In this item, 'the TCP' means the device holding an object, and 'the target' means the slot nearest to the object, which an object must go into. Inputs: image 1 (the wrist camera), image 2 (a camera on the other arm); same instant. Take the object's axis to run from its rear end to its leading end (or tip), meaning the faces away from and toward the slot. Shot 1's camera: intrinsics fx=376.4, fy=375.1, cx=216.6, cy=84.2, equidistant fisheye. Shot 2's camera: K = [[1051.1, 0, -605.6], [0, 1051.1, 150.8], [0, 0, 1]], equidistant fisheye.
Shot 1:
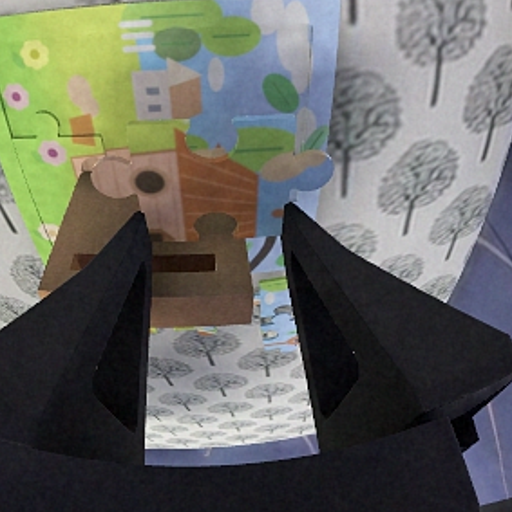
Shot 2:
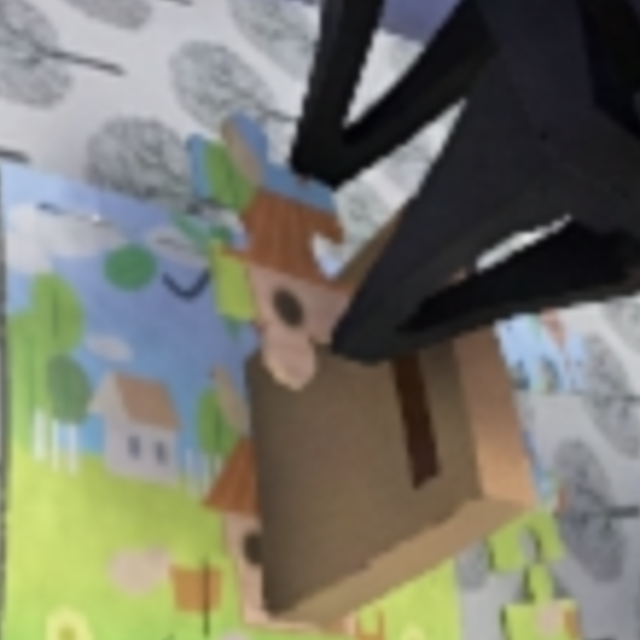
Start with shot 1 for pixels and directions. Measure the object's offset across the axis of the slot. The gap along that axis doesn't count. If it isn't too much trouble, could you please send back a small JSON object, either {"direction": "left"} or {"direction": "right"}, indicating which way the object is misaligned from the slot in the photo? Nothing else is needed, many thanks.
{"direction": "right"}

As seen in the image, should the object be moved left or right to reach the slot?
Left
